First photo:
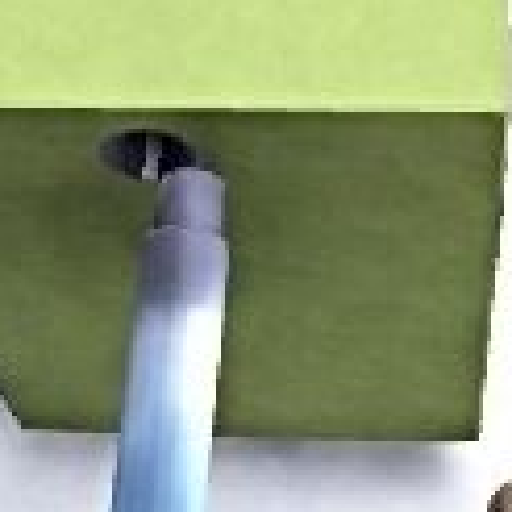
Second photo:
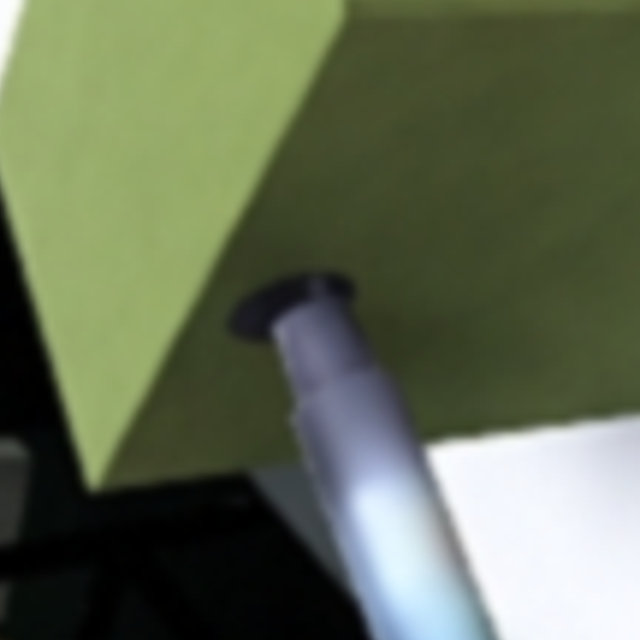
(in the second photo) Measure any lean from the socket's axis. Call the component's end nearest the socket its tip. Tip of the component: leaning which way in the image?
Left

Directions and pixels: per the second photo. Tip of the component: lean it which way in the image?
Right

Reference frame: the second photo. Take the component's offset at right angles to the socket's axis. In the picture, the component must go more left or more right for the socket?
More left

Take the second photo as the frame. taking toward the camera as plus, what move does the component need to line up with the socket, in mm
-4.4 mm

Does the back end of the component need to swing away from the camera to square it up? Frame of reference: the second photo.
No

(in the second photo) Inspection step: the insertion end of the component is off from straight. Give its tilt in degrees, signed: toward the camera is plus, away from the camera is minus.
3°
